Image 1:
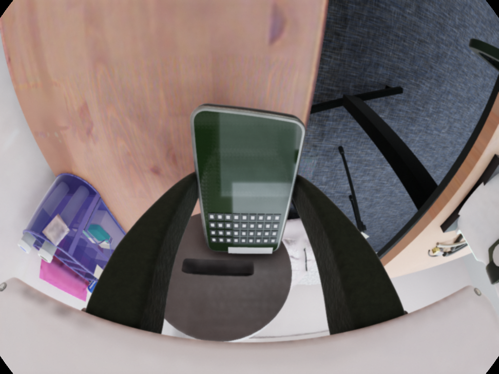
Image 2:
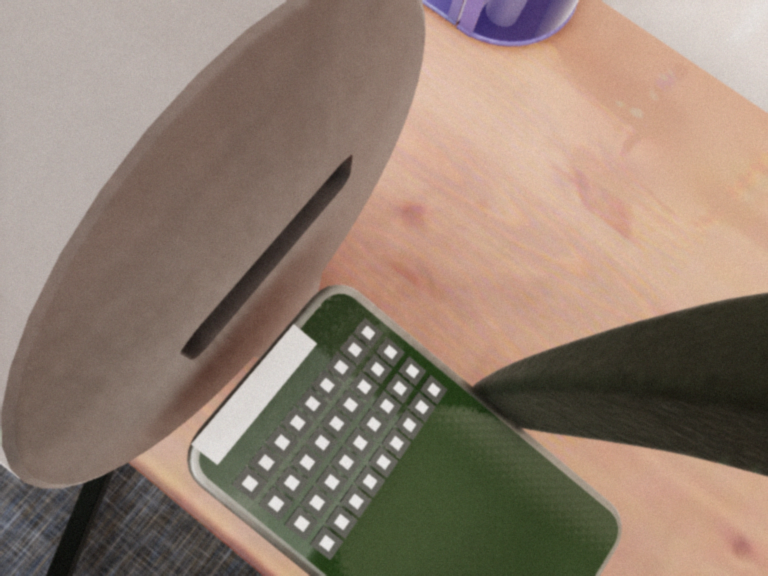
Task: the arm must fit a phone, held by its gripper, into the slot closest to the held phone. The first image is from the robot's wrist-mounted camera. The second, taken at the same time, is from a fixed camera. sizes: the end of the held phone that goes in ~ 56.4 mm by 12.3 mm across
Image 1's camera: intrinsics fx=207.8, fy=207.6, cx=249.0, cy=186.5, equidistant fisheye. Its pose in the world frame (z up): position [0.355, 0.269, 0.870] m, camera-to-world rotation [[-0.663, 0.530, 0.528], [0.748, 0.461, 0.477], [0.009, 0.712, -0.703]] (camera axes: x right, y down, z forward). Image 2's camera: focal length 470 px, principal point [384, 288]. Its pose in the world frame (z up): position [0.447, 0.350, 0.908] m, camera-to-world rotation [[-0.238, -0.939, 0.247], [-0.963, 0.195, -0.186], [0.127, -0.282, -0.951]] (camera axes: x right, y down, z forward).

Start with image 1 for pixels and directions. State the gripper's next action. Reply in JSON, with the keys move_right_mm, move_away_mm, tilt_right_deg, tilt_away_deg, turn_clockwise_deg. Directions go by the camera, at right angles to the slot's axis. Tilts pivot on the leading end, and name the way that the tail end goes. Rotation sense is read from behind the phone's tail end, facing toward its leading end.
{"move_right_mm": -22.9, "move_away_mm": -8.2, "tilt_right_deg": -4, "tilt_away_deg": -13, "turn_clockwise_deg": 1}
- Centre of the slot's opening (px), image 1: [217, 267]
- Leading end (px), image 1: [243, 248]
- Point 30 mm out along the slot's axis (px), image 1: [211, 250]
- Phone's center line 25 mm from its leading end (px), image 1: [244, 225]
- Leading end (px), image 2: [255, 361]
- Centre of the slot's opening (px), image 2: [275, 253]
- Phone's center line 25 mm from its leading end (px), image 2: [337, 425]
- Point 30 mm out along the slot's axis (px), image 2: [384, 331]
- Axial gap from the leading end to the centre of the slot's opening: 9.3 mm
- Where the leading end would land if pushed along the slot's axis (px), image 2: [224, 338]
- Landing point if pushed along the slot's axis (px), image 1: [243, 253]

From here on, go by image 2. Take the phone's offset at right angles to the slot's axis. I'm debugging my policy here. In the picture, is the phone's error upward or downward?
Downward

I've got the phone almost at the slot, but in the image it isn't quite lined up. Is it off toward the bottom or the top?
bottom

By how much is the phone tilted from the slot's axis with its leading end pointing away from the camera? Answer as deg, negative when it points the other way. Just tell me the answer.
-13

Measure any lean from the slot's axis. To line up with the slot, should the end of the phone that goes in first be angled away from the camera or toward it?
away
